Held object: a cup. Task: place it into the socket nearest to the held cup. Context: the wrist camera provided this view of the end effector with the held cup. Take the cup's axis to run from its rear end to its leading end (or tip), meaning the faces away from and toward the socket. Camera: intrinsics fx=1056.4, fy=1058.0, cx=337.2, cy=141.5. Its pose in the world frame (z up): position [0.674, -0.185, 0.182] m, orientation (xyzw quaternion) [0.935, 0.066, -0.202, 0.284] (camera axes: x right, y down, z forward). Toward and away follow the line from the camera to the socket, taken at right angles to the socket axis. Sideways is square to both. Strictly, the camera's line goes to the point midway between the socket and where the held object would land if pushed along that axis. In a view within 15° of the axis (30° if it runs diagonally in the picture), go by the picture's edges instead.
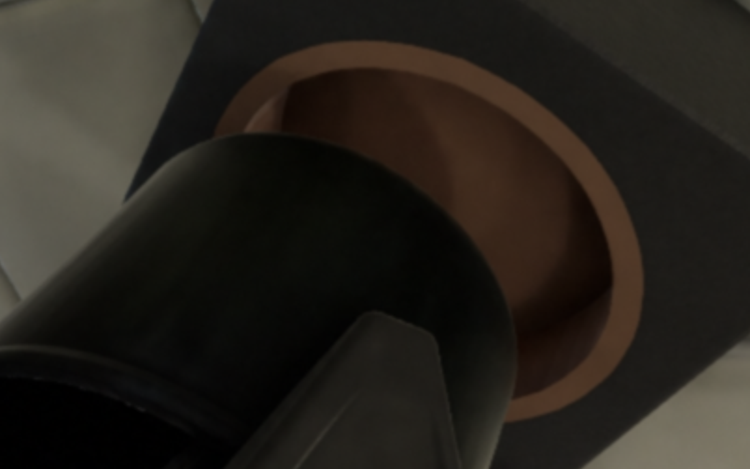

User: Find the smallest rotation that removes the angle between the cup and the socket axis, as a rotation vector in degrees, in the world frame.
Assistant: [0, -1, 0]

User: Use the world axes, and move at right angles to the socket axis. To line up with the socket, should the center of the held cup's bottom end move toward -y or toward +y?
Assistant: +y

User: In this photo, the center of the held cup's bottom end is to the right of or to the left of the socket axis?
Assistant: left

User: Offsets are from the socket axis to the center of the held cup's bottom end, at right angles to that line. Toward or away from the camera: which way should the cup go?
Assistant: Toward the camera

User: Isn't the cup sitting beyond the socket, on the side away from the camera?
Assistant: Yes

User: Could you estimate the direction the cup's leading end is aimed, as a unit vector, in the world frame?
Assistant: [-0.02, 0.00, -1.00]

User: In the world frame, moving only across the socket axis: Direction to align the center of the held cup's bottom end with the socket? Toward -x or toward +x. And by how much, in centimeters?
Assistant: 0.9 cm +x

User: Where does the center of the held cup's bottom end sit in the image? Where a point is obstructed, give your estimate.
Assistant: (324, 296)

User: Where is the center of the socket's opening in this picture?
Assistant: (407, 249)

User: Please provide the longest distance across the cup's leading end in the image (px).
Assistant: 392

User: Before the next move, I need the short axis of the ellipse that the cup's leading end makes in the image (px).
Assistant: 268

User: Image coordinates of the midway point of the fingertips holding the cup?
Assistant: (364, 334)

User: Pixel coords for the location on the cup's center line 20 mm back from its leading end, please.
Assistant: (273, 374)

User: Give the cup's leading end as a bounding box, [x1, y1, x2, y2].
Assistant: [155, 127, 514, 440]

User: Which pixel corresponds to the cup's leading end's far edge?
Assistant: (260, 397)

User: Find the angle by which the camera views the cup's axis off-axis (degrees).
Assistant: 47

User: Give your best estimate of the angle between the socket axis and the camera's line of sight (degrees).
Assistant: 43

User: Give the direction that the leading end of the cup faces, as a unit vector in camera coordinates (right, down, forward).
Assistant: [0.39, -0.51, 0.76]

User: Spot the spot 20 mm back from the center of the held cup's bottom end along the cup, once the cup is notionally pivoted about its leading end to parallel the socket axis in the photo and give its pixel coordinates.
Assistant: (271, 373)

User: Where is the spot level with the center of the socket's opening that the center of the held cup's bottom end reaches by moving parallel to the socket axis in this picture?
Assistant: (360, 243)
